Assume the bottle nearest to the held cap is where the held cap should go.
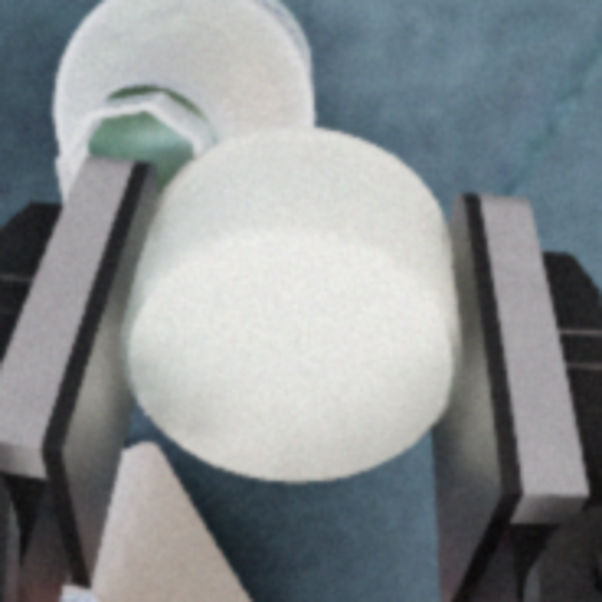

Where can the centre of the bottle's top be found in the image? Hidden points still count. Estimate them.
(132, 180)

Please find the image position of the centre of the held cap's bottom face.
(297, 264)

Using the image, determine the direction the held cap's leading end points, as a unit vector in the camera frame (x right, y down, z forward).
[0.04, -0.48, 0.88]

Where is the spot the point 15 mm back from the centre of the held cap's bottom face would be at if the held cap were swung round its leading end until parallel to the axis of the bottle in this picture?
(295, 315)

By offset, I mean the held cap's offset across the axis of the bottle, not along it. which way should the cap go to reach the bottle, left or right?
left

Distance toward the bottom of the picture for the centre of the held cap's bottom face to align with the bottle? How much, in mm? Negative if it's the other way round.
3.2

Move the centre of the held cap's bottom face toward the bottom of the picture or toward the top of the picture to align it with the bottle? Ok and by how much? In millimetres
Down, 3.2 mm

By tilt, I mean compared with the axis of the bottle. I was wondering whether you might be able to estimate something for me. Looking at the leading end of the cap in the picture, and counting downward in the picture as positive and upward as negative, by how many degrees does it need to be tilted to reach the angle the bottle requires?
+17.9°

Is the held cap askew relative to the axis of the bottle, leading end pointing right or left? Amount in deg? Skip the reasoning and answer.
Right, 1.6 deg

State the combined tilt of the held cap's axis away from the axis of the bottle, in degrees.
18.0 deg
